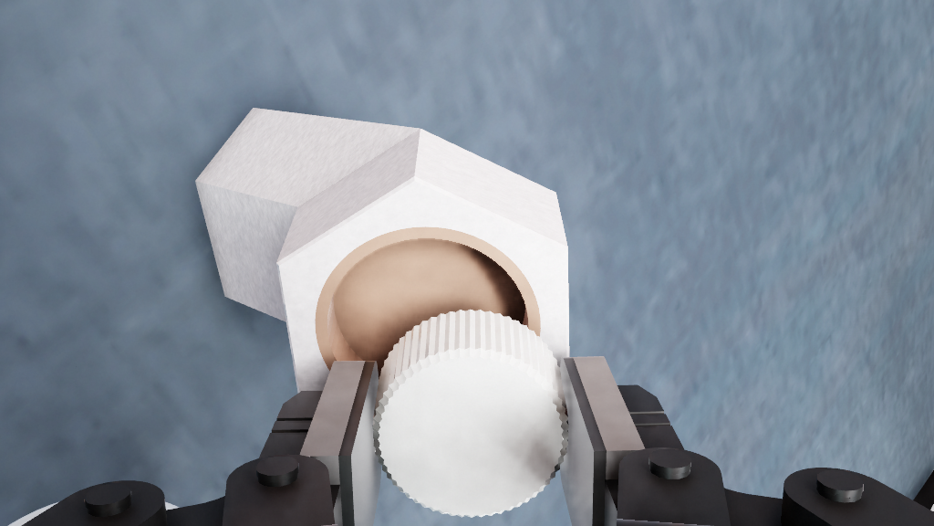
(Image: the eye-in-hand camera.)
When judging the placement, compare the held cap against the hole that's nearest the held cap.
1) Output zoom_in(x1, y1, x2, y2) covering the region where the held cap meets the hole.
zoom_in(220, 36, 710, 526)
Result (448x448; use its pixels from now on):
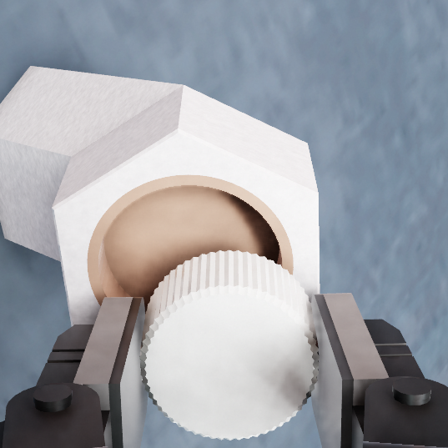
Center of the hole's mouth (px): (190, 268)
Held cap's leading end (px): (229, 326)
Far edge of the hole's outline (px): (189, 344)
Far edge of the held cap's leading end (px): (226, 398)
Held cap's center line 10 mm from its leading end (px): (229, 356)
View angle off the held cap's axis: 29.8°
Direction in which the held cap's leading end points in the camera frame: [0.00, -0.38, 0.93]
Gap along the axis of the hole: 2.3 mm
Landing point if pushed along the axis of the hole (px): (229, 319)
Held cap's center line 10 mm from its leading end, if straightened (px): (229, 360)
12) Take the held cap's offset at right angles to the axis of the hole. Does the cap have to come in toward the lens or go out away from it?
in
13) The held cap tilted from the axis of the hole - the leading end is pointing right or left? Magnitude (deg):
Right, 0.5°
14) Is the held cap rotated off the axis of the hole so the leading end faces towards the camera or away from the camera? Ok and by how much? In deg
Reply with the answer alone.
Away, 4.6°
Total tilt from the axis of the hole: 4.6°
